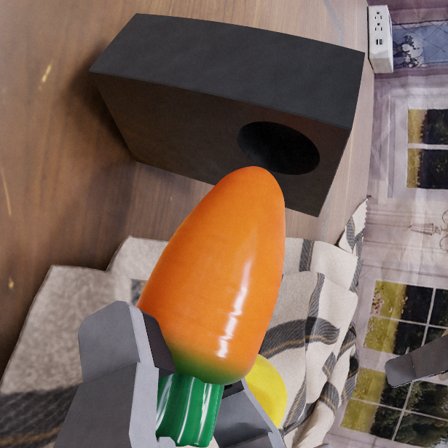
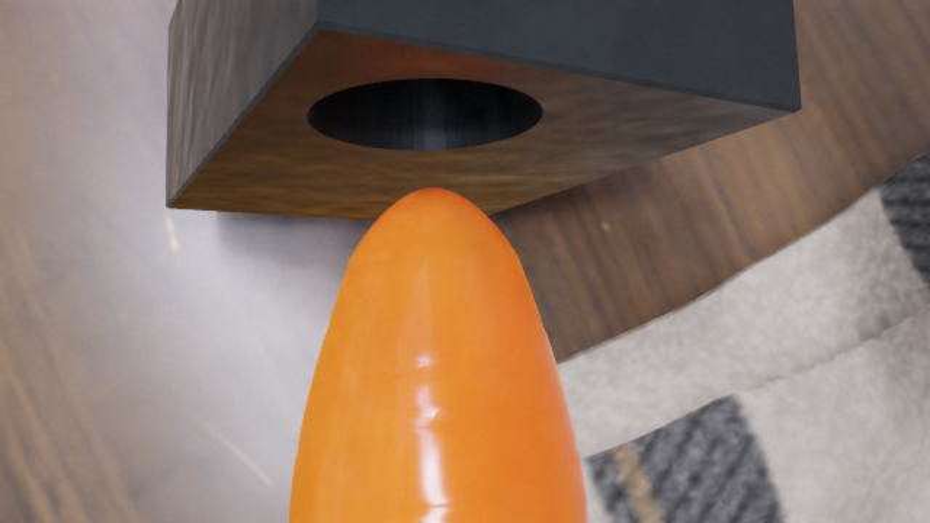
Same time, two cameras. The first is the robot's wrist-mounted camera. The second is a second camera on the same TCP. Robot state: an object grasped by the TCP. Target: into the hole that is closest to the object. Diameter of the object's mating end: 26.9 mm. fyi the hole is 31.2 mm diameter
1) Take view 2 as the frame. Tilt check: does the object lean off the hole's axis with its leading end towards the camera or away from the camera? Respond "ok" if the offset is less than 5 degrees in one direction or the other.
ok

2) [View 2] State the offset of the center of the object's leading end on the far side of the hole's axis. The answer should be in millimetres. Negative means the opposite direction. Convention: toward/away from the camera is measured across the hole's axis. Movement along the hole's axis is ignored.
4.3

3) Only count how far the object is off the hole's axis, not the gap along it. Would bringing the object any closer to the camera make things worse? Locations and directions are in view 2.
No

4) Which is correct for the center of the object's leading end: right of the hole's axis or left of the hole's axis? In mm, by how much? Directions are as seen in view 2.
right, 0.7 mm

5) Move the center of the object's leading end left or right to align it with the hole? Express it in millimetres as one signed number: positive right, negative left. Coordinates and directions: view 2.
-0.7

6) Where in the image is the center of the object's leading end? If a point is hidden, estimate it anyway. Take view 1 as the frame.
[261, 170]

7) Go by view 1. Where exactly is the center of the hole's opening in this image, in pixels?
[277, 150]

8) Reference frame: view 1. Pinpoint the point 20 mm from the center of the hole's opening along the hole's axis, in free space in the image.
[260, 197]

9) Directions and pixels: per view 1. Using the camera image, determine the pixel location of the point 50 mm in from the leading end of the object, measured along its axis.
[207, 303]

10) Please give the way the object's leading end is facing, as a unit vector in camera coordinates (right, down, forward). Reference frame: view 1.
[0.38, -0.83, 0.40]

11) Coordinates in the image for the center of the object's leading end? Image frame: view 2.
[432, 189]

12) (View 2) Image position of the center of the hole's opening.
[425, 119]

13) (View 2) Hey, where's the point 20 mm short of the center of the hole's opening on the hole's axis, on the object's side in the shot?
[429, 270]

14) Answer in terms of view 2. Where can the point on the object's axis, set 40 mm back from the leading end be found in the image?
[438, 492]

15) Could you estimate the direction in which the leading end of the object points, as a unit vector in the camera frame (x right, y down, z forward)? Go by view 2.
[-0.02, -0.99, 0.13]

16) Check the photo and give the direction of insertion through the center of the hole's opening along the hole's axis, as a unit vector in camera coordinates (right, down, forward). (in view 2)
[-0.03, -0.99, 0.12]

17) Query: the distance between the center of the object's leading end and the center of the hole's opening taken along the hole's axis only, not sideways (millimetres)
8.4 mm

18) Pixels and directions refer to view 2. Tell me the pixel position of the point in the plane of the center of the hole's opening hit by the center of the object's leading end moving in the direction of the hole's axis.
[430, 128]

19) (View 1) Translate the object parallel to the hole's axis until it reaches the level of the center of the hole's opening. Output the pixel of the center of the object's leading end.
[268, 151]

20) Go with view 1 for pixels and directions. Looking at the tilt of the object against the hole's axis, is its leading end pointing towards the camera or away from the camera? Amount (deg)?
away, 0.5 degrees
